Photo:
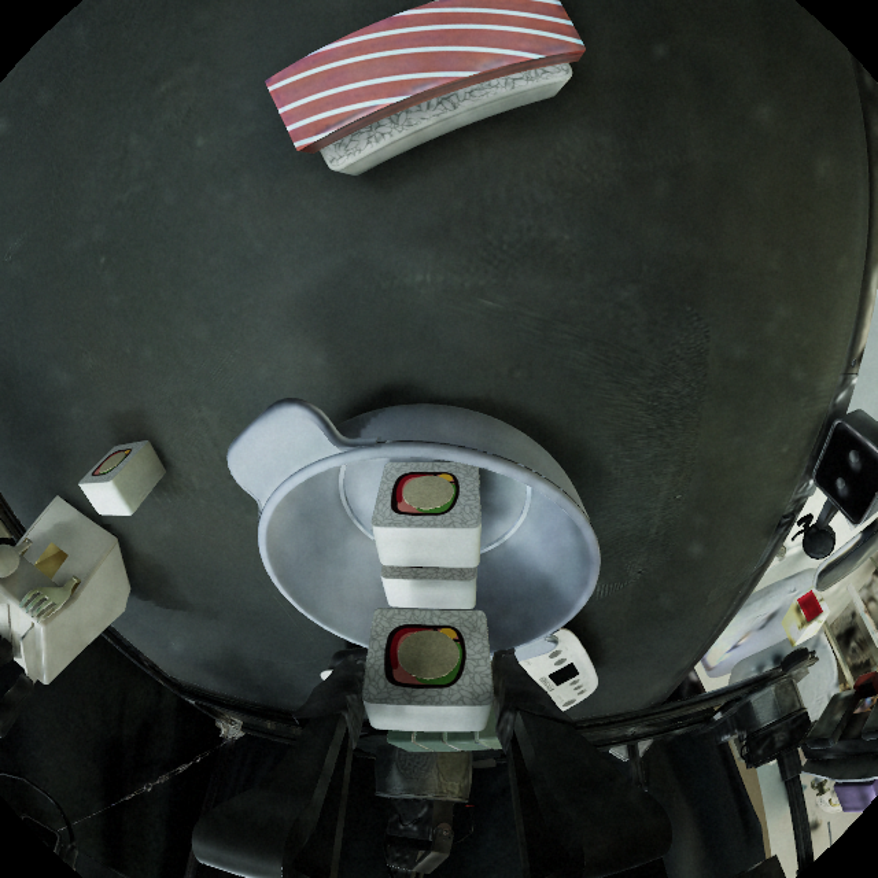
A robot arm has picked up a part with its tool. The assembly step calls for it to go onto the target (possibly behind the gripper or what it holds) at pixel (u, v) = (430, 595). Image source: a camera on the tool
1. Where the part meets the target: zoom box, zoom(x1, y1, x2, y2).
zoom(300, 490, 570, 760)
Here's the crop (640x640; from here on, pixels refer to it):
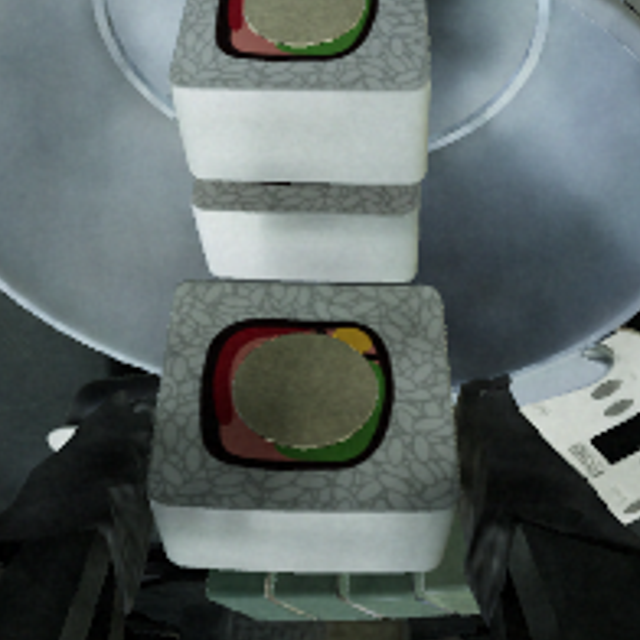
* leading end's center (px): (307, 206)
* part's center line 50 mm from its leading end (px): (299, 494)
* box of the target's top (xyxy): [194, 209, 415, 283]
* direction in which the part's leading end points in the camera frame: [0.00, -0.43, 0.90]
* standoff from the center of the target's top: 2.1 mm
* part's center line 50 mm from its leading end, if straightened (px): (276, 512)
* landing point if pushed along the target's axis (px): (308, 195)

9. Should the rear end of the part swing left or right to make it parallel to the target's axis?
left

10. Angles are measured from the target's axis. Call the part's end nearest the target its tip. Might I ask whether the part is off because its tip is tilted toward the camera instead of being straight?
No

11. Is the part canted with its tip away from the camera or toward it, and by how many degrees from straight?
Tip away from the camera, 8°

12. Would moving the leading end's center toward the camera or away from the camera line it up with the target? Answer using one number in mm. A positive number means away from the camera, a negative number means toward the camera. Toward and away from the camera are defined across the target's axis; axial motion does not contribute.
15.8

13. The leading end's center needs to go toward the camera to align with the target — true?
no
